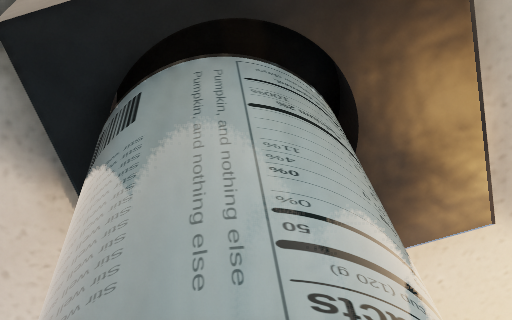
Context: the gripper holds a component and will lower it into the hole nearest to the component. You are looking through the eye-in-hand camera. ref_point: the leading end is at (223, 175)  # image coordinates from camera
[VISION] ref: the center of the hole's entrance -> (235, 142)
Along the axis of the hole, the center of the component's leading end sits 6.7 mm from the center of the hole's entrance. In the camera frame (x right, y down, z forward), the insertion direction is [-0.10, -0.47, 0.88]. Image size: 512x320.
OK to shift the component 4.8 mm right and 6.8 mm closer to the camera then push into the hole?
Yes. It's already straight, so go ahead.
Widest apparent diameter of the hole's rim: 251 px
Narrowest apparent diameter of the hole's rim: 224 px
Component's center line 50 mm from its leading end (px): (232, 282)
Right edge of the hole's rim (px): (358, 126)
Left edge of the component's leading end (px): (97, 190)
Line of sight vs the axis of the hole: 27°
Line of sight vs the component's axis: 28°
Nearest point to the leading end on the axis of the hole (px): (237, 152)
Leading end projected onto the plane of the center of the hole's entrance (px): (221, 164)
